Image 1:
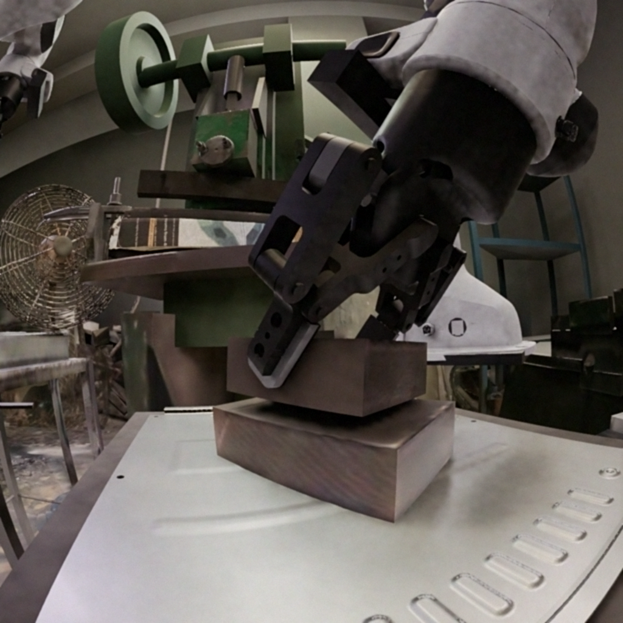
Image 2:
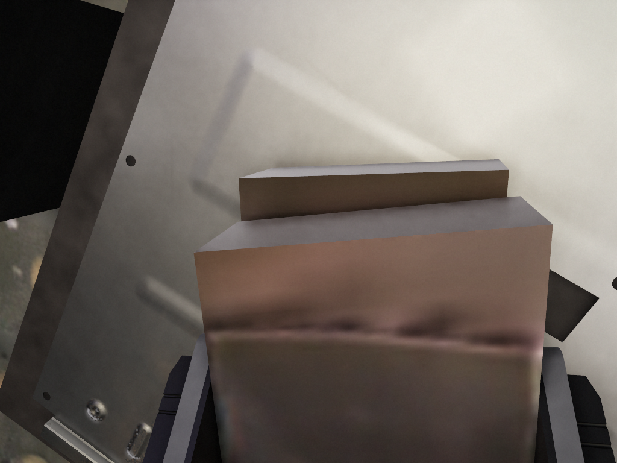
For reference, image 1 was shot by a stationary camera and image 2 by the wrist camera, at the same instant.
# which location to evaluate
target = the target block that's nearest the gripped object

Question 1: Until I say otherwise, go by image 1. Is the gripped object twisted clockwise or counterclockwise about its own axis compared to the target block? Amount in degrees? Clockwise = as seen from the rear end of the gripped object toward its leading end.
counterclockwise, 1°
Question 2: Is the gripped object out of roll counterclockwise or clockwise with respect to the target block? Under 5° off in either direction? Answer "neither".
neither
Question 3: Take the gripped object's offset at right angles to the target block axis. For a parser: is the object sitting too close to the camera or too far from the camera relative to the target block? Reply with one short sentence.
It is too far from the camera.
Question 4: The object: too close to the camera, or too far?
Too far
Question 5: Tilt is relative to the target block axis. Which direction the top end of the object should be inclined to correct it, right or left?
It should be inclined to the left.
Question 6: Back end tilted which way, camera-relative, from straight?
Away from the camera.
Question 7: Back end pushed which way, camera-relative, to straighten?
Toward the camera.
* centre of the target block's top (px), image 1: (329, 408)
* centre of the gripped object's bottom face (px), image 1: (324, 394)
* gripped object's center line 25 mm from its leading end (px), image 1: (326, 349)
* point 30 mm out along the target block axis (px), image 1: (327, 352)
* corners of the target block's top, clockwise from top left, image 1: (209, 405), (298, 387), (456, 400), (397, 450)
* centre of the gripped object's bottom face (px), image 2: (373, 352)
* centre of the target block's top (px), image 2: (363, 359)
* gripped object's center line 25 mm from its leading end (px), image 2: (365, 403)
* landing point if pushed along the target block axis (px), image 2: (376, 342)
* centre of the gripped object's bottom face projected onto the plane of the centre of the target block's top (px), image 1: (325, 405)
